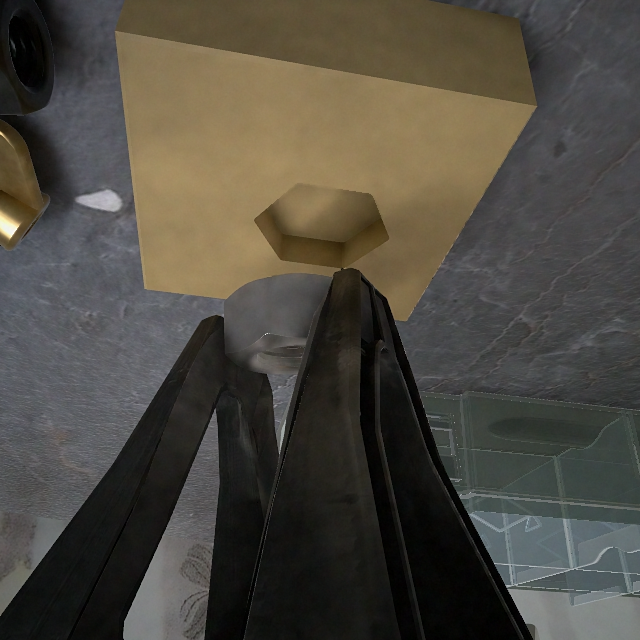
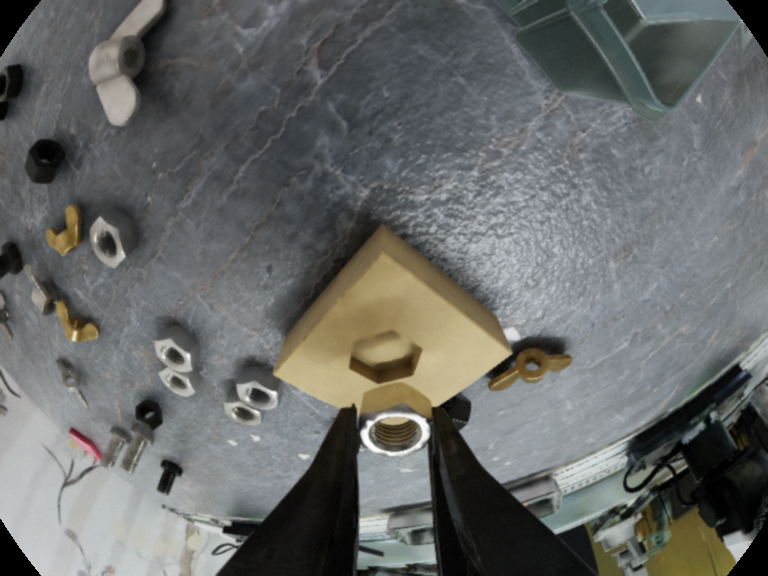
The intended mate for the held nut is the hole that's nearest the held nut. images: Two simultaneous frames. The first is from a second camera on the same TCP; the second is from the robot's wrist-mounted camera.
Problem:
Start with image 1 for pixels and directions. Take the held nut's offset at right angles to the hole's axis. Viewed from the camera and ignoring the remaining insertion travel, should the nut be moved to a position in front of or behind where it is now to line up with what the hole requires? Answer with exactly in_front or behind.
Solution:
behind

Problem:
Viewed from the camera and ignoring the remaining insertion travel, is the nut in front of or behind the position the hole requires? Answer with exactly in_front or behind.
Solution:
in_front

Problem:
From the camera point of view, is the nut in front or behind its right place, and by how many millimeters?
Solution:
In front, 3.1 mm

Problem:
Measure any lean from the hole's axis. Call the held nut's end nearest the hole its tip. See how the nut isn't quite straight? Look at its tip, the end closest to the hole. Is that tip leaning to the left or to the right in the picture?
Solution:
Left

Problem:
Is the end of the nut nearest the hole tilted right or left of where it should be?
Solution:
left

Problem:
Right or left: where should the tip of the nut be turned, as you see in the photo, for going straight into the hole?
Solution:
right

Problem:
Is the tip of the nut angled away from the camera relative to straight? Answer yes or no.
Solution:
no

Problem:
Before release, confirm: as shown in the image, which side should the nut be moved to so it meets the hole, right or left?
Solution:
Right

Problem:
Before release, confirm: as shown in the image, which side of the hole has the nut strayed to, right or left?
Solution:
Left
